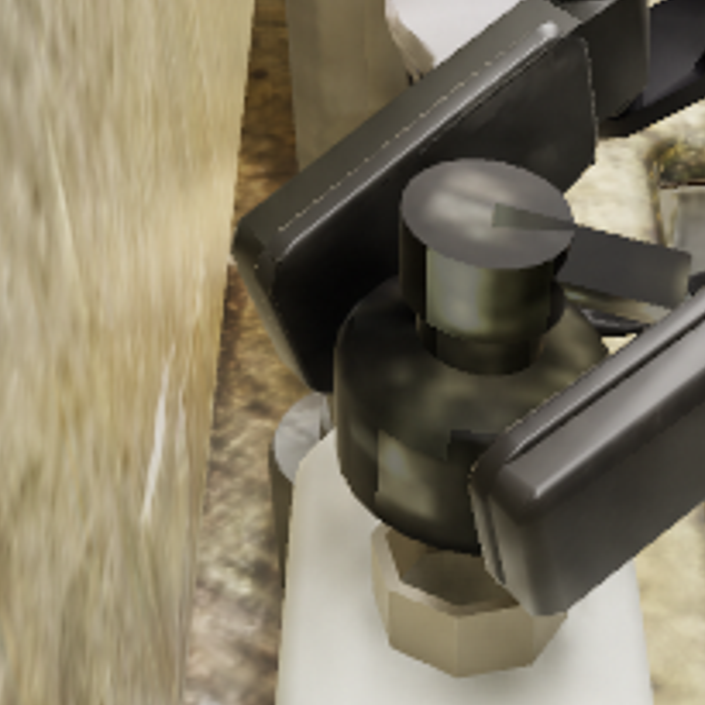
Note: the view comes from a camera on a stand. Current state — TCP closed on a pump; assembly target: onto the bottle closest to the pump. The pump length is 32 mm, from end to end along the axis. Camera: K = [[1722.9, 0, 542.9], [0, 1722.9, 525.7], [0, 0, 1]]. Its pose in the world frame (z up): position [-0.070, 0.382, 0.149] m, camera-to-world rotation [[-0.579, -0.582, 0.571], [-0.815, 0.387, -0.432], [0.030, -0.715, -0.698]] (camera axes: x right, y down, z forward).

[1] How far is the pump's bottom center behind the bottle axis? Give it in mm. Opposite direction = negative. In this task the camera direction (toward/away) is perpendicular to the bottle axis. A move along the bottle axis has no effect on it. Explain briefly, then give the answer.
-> Bottom at x=470, y=460, bottle at x=470, y=544
Gap along the axis ≈ 10.6 mm
Pushed straight on, it lands at x=469, y=540
Its miss has a component of 3.7 px away from the viewer
Scale that way ≈ 7.18 px/mm
Offset = 3.7 / 7.18 = 0.5 mm
Final answer: 0.5
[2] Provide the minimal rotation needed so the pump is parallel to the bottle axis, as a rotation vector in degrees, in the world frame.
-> [2, 7, 0]
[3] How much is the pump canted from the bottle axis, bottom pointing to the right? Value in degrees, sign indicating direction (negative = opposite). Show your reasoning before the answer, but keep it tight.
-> Bottom at x=470, y=460
30 mm back along its center line: x=487, y=216
If it were straight, that would be at x=470, y=189
The difference has a component of 17.0 px to the right
At about 12.31 px/mm, that's 17.0 / 12.31 = 1.4 mm
Its back end leans asin(1.4 / 30) = 3° that way, so its bottom points to the left
Final answer: -3
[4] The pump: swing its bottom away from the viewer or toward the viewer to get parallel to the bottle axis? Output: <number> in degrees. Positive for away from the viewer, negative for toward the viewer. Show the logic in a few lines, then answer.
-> If it were straight, the pump would be seen about 48° from end-on
It's seen about 41° from end-on
Its back end leans 48 - 41 = 7° toward the viewer, so its bottom points away from the viewer
Final answer: -7
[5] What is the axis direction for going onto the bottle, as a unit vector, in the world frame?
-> [0.00, 0.00, -1.00]
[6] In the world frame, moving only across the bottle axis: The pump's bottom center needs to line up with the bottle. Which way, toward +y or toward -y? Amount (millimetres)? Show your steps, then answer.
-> Move to the right ≈ 0.1 mm, along [-0.55, -0.83, 0.00]
Move away from the viewer ≈ -0.5 mm, along [0.83, -0.55, 0.00]
y: 0.1 × -0.83 + -0.5 × -0.55 = 0.2 mm
Final answer: 0.2 mm +y
